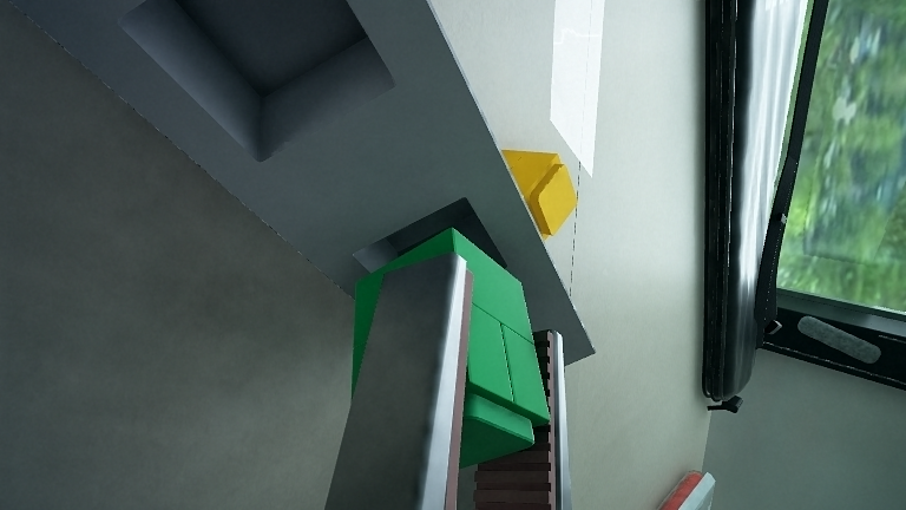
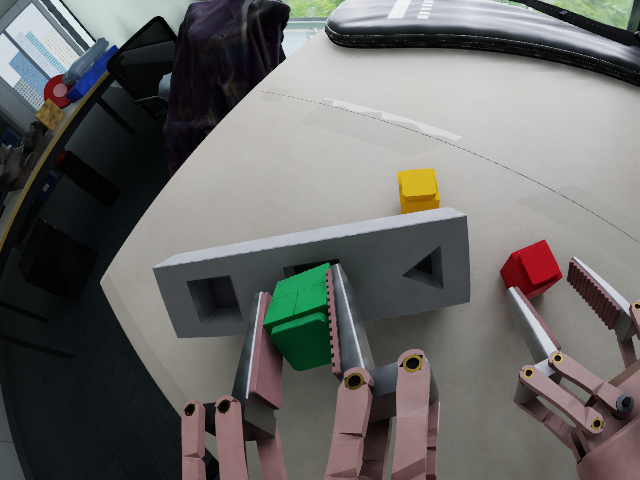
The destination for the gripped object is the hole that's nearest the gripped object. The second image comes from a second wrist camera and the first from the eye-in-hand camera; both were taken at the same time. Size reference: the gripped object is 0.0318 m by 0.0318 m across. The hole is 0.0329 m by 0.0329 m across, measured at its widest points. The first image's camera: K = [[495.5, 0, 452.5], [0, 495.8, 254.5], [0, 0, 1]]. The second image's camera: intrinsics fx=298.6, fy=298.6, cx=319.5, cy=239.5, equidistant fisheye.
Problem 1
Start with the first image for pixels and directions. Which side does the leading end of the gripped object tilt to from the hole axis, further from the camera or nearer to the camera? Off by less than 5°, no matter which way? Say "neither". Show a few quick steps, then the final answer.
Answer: Leading end at (440, 282)
10 mm back along its center line: (443, 314)
If it were straight, that would be at (449, 312)
The difference has a component of 1.0 px further from the camera
At about 2.26 px/mm, that's 1.0 / 2.26 = 0.4 mm
Its rear end leans asin(0.4 / 10) = 2° that way, so its leading end points nearer to the camera
Answer: neither
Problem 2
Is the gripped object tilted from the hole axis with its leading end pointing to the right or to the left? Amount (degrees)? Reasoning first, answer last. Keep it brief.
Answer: Leading end at (440, 282)
10 mm back along its center line: (443, 314)
If it were straight, that would be at (449, 312)
The difference has a component of 6.0 px to the left
At about 3.95 px/mm, that's 6.0 / 3.95 = 1.5 mm
Its rear end leans asin(1.5 / 10) = 9° that way, so its leading end points to the right
Answer: 9° right
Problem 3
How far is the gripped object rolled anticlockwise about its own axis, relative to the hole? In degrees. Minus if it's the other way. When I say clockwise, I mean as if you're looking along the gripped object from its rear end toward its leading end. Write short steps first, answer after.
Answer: Across its leading end, its midline runs from (396, 306) to (489, 256)
Matched to the hole, that would run from (388, 300) to (496, 264)
So it's rolled about 14° anticlockwise
Answer: 14
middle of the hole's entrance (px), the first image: (435, 260)
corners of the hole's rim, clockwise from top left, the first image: (351, 254), (465, 196), (508, 266), (410, 312)
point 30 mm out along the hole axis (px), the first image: (461, 353)
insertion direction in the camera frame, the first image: [-0.23, -0.72, 0.66]
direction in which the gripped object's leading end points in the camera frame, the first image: [-0.09, -0.78, 0.62]
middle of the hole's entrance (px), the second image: (315, 289)
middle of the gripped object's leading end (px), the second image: (314, 295)
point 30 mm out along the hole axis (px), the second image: (309, 313)
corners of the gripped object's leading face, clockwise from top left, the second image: (277, 282), (329, 262), (351, 306), (302, 323)
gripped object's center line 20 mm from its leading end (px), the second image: (312, 316)
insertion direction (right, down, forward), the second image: [0.09, -0.24, 0.97]
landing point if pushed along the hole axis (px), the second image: (316, 289)
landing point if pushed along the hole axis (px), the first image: (434, 261)
